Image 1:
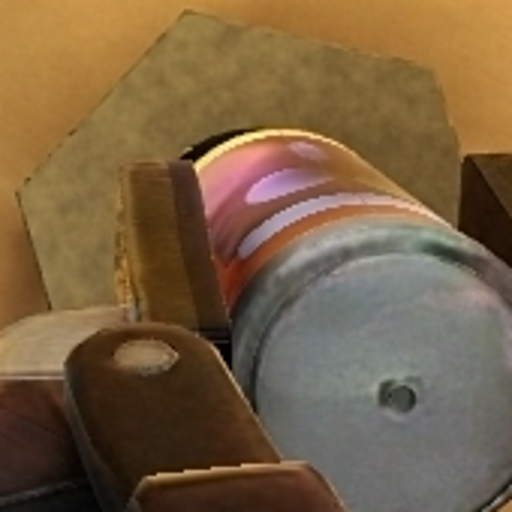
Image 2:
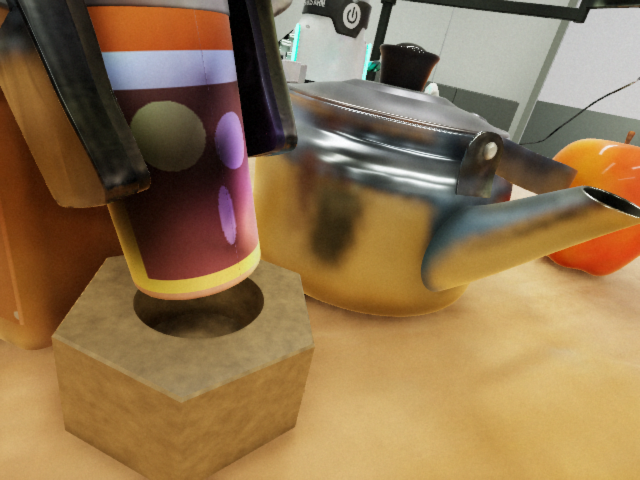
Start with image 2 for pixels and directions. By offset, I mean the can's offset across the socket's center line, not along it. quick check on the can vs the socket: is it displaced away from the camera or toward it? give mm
toward the camera, 2.8 mm
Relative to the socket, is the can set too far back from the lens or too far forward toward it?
Too far forward toward the lens, 2.8 mm.
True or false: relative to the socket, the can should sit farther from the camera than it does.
True
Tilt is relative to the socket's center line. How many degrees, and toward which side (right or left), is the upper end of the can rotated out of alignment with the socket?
13° to the left
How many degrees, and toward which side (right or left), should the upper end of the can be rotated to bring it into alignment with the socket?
13° to the right
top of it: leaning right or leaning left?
left
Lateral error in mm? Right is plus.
-1.0 mm
